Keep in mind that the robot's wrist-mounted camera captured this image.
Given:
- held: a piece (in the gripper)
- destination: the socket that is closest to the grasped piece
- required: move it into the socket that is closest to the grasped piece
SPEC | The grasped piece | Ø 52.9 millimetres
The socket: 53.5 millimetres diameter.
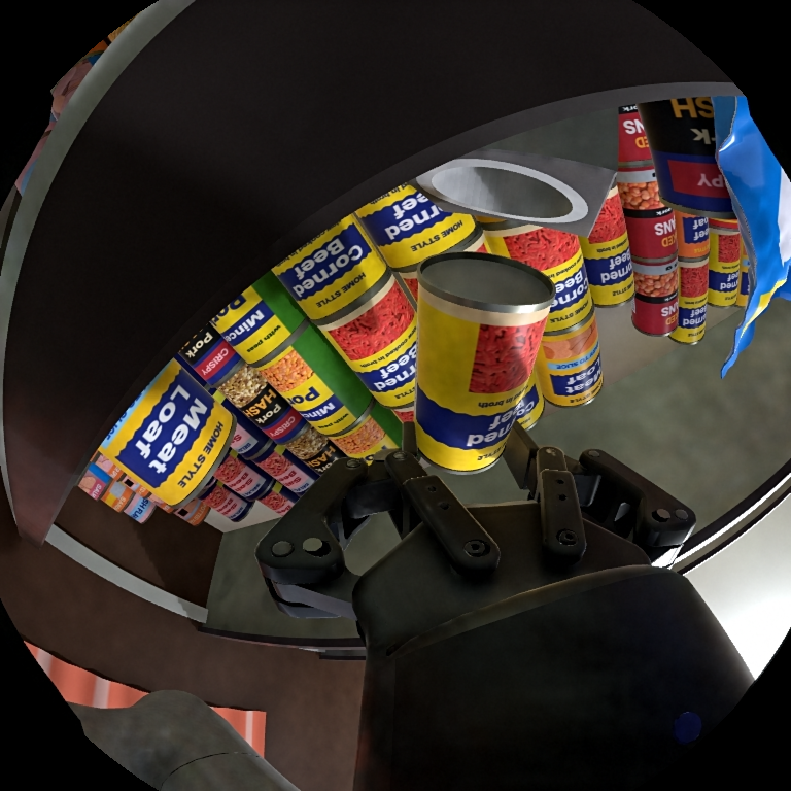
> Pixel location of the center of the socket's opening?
[501, 195]
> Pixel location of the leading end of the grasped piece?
[487, 273]
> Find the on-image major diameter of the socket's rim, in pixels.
144 px
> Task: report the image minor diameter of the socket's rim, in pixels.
43 px
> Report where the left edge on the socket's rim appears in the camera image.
[432, 184]
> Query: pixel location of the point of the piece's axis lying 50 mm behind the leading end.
[471, 375]
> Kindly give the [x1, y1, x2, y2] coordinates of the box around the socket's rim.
[431, 166, 572, 218]
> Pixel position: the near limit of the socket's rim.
[505, 169]
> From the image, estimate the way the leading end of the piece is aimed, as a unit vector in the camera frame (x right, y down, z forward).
[-0.01, -0.73, -0.69]
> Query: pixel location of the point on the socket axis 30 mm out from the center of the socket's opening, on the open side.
[489, 269]
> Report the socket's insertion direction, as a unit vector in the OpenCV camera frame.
[0.16, -0.92, -0.35]
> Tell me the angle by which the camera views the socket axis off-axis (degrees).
72°
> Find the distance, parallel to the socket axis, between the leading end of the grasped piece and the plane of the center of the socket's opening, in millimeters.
31.6 mm
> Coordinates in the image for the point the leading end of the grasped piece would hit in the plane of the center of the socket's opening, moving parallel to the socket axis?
[500, 195]
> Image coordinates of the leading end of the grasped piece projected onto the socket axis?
[488, 273]
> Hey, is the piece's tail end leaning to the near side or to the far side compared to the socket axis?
Far side
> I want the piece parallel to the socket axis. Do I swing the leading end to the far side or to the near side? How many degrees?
Far side, 24°
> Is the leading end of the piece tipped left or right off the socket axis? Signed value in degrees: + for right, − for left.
-3
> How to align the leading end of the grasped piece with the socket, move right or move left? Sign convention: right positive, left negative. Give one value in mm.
0.5
